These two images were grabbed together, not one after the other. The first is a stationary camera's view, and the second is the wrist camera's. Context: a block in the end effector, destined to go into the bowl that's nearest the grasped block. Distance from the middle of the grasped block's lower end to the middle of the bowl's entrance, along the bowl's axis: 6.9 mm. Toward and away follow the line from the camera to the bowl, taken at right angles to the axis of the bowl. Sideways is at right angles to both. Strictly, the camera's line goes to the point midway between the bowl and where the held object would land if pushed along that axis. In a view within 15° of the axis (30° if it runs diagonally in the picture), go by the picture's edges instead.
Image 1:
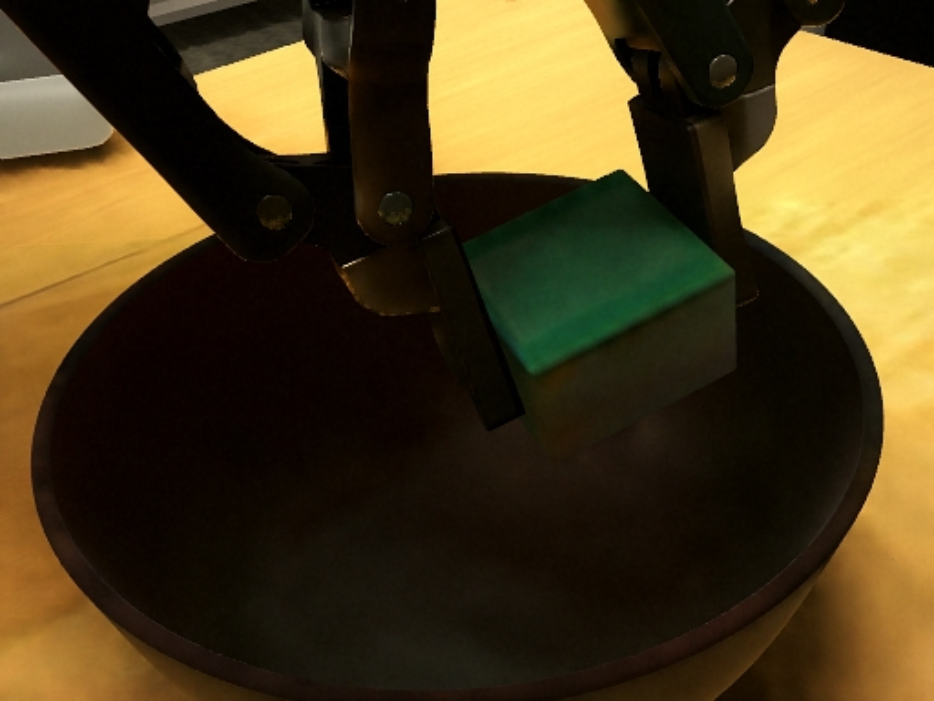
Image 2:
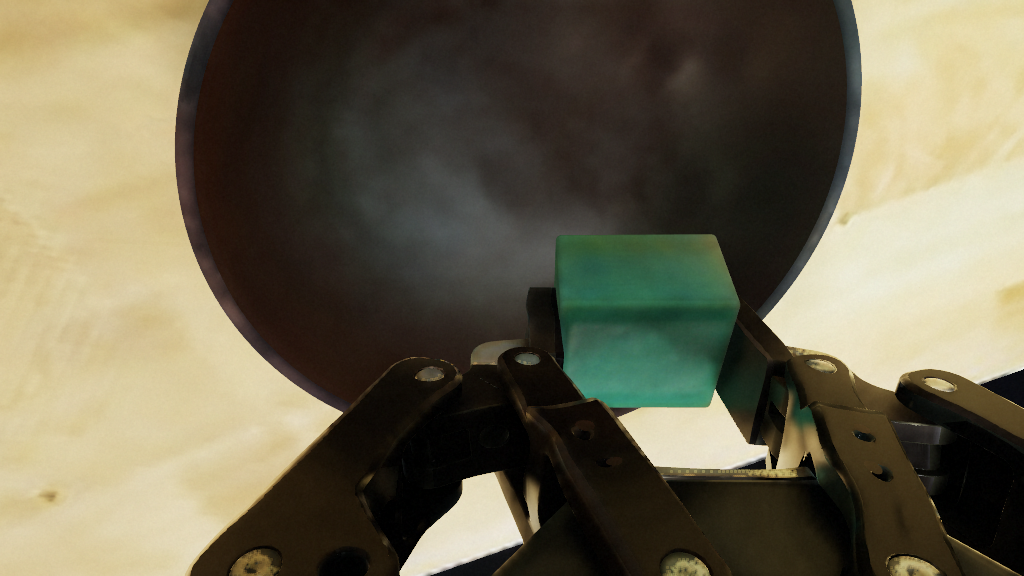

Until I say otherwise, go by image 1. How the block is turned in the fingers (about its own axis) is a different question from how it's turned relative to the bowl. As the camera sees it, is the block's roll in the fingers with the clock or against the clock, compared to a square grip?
against the clock
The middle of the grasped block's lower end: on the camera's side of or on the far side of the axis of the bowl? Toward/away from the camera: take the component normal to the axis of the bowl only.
Camera's side
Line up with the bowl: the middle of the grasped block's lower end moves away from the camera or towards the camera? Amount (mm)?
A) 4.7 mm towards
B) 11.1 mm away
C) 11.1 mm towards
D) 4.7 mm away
B
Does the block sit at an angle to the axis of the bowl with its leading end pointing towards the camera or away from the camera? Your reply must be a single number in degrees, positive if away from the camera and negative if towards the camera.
+10.6
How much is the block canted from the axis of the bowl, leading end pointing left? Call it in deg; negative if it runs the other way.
-7.8
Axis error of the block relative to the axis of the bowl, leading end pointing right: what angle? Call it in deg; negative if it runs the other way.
+7.8
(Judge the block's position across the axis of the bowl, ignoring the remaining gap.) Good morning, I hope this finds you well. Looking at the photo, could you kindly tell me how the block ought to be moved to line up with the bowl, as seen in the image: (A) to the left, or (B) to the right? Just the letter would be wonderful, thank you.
A
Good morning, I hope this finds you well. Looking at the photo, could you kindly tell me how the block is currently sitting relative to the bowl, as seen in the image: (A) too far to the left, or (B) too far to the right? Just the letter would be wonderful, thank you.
B
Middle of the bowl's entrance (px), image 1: [452, 357]
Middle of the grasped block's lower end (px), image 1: [595, 357]
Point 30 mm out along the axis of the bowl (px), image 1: [442, 231]
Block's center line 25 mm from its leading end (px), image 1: [580, 263]
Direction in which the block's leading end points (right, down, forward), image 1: [0.20, 0.67, 0.72]
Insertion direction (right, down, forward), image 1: [0.06, 0.81, 0.59]
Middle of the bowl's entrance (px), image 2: [546, 210]
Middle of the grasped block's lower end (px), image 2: [627, 287]
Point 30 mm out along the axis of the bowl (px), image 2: [578, 276]
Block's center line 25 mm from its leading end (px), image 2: [640, 357]
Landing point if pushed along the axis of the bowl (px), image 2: [619, 273]
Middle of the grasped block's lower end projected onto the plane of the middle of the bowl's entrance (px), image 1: [595, 385]
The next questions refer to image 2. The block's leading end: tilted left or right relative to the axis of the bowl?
Right
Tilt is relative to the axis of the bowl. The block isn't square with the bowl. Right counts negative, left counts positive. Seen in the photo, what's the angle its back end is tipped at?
13.1°
